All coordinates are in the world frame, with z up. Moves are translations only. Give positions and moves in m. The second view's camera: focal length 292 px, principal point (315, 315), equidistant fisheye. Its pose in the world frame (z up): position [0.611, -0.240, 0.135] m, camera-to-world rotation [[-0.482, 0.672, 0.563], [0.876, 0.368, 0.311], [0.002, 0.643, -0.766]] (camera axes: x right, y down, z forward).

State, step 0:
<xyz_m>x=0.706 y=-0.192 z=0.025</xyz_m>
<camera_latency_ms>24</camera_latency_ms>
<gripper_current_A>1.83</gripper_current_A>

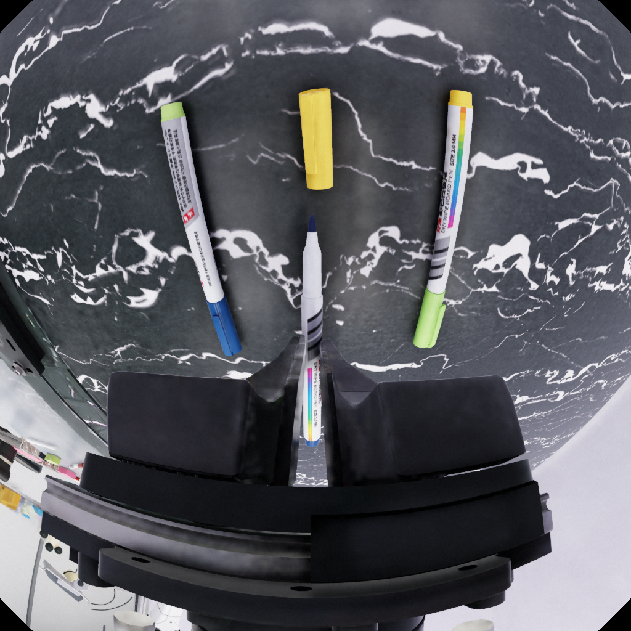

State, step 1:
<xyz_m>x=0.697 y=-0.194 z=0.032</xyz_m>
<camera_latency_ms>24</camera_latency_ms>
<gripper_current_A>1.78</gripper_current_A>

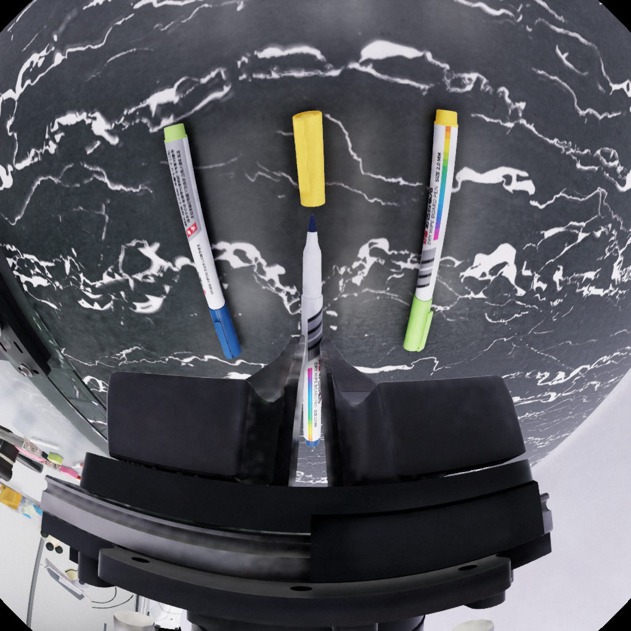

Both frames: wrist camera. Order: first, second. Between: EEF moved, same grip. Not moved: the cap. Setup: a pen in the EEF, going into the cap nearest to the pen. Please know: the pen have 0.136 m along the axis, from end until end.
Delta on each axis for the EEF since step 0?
x=-0.009 y=-0.002 z=0.007
